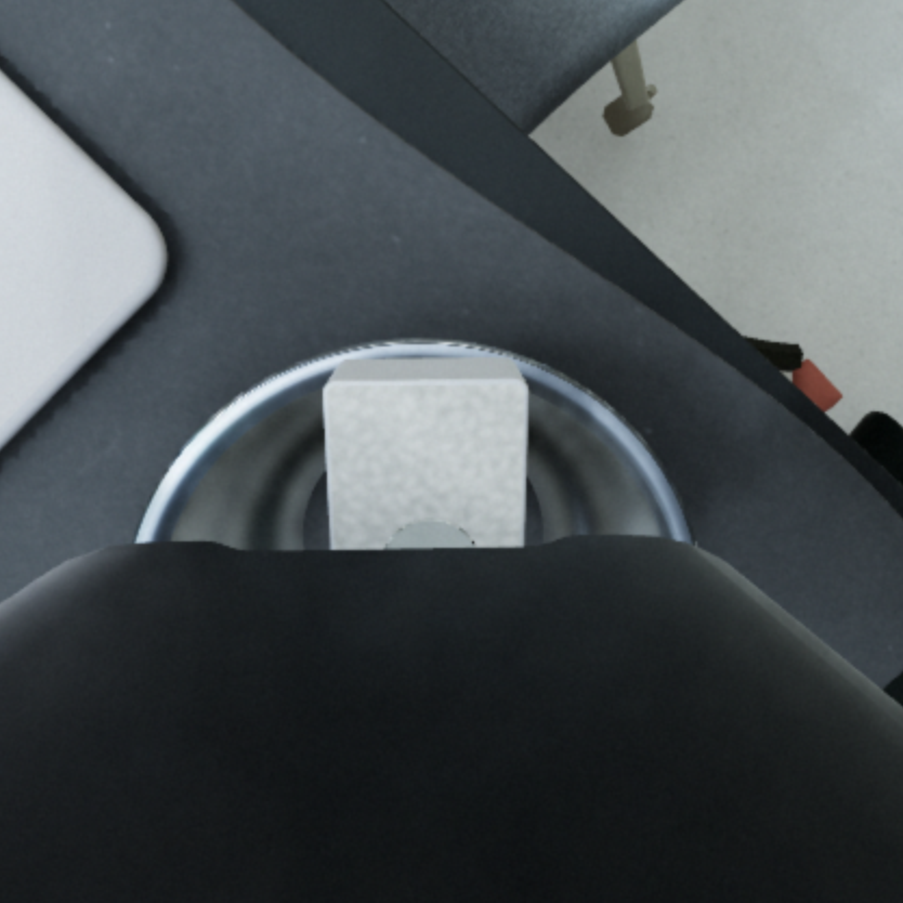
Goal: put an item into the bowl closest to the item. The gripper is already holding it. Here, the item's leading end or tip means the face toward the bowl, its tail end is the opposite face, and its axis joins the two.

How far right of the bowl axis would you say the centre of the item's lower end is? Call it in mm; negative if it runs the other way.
0.9
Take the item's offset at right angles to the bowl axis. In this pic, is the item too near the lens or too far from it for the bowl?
Too near
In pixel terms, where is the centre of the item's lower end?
(428, 518)
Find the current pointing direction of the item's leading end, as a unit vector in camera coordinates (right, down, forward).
[-0.06, -0.26, 0.97]
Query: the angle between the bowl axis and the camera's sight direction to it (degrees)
31°
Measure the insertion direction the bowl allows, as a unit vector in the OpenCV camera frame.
[-0.06, -0.25, 0.97]
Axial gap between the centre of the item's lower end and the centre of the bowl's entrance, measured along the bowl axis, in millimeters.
1.7 mm
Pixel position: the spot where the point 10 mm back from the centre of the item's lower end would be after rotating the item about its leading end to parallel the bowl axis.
(428, 538)
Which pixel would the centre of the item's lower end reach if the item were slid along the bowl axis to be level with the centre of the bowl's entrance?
(428, 515)
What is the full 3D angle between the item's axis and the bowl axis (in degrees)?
1°
